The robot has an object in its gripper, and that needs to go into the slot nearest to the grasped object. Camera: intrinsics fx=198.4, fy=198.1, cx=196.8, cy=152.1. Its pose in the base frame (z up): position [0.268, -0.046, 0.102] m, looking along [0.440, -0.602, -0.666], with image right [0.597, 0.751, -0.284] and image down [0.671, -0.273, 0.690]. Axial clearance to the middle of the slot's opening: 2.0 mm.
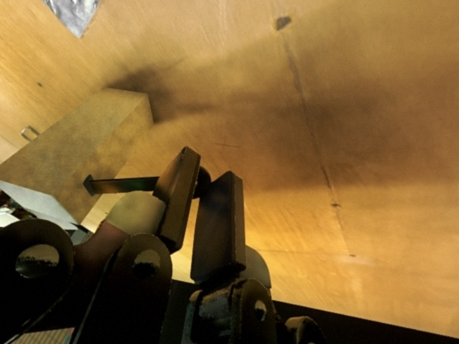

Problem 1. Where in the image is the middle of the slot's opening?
(91,186)

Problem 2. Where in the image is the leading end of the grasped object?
(91,187)

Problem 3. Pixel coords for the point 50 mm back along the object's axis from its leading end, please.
(200,182)

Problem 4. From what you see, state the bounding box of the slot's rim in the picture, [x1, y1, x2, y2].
[82, 174, 99, 196]

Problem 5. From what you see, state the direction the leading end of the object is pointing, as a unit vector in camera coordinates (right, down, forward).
[-1.00, 0.05, 0.02]

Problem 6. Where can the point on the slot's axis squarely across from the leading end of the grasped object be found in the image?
(95,187)

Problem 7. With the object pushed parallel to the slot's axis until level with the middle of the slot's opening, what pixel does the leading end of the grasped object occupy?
(87,186)

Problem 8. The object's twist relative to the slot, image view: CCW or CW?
CW

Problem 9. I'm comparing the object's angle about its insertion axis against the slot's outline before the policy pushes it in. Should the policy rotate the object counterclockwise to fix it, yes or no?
Yes.

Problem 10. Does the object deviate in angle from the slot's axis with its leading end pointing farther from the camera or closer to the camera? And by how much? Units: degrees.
Closer, 5.6°

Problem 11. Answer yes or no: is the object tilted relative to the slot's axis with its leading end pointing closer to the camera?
Yes

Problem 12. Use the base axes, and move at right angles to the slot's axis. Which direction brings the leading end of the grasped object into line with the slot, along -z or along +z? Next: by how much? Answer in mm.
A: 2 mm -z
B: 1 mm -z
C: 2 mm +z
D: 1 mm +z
A

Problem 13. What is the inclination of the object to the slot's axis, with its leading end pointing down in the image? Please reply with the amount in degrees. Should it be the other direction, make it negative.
+17.1

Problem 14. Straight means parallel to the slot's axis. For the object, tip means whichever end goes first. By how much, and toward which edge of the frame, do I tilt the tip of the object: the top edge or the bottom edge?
17.1° toward the top edge

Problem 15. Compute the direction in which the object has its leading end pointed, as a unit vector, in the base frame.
[-0.55, -0.78, 0.31]

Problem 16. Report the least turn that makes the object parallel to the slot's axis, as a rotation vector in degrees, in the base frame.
[14, -11, -2]

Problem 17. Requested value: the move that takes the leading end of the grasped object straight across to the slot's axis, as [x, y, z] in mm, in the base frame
[1.5, -1.1, -1.6]

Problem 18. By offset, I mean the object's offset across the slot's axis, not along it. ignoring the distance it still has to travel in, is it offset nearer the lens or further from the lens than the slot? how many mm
nearer the lens, 2 mm

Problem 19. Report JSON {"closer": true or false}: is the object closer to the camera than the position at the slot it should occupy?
{"closer": true}
